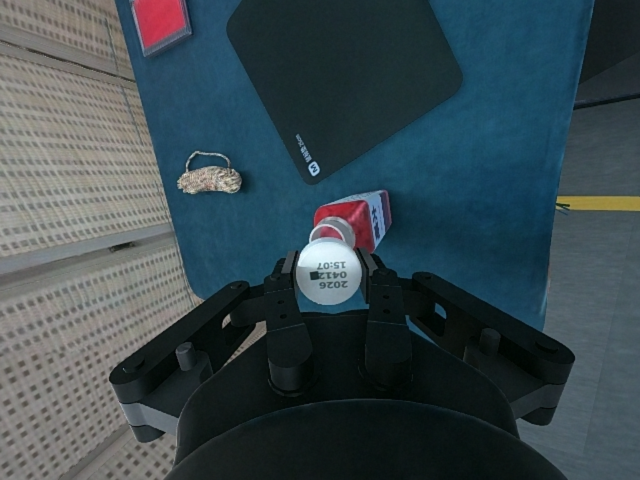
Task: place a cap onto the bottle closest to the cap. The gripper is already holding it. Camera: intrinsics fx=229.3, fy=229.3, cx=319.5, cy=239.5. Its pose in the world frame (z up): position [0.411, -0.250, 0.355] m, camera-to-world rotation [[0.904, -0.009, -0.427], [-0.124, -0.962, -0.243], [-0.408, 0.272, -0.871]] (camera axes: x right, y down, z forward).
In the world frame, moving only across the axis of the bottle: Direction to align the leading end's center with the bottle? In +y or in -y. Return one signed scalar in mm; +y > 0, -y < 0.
4
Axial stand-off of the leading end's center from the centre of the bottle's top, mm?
42 mm
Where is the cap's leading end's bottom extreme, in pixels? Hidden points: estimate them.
[327, 295]
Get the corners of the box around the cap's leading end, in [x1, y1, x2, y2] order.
[297, 236, 358, 295]
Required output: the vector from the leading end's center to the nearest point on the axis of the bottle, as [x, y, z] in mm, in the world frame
[-17.8, 3.8, 0.0]
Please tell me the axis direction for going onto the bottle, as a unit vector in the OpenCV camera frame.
[0.41, -0.27, 0.87]
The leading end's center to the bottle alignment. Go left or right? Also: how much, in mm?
left, 18 mm
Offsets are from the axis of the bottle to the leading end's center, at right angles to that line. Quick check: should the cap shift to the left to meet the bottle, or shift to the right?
It should shift to the left.
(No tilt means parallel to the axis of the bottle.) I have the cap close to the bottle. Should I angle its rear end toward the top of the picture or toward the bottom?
Bottom
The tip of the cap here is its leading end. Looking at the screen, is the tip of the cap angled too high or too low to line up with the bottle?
Too low
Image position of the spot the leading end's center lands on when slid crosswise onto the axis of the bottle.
[303, 260]
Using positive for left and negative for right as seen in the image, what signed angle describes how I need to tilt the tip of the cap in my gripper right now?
-24°
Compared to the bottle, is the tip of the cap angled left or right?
Left.
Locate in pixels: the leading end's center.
[327, 266]
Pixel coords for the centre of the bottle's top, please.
[326, 243]
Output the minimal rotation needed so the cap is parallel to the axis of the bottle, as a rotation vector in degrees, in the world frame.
[5, -25, 0]
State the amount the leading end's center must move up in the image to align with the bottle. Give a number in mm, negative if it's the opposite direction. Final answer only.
1
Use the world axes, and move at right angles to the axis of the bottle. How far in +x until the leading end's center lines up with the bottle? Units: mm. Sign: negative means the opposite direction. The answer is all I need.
-18
